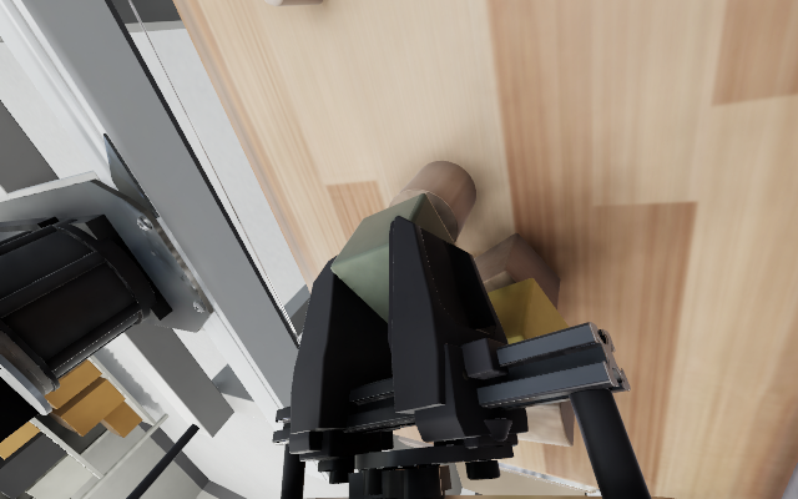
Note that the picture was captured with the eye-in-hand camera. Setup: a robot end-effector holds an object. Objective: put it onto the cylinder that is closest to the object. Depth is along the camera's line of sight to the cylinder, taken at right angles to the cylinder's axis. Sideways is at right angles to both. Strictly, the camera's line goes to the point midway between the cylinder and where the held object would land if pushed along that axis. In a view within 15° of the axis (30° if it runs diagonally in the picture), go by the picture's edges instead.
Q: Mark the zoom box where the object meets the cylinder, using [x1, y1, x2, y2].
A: [320, 150, 490, 320]
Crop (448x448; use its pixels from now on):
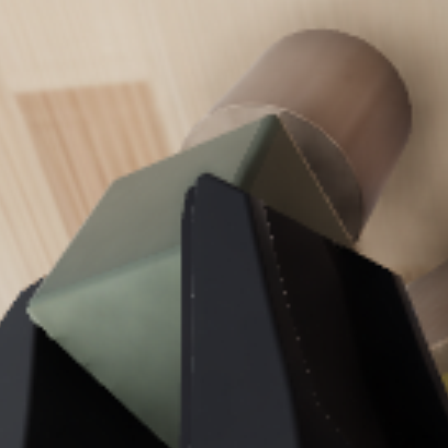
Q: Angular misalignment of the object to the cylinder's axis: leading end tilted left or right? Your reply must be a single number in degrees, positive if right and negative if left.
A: -8
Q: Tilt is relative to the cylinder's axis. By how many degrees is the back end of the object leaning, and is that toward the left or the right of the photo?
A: 8°, toward the right.
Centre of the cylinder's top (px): (264, 198)
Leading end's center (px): (242, 230)
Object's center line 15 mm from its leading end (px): (212, 301)
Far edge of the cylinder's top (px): (220, 259)
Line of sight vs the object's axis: 38 degrees
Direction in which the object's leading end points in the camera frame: [0.27, -0.60, 0.76]
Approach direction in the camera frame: [0.40, -0.54, 0.74]
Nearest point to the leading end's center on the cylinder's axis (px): (240, 231)
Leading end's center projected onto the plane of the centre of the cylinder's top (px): (266, 197)
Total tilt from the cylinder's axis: 8 degrees
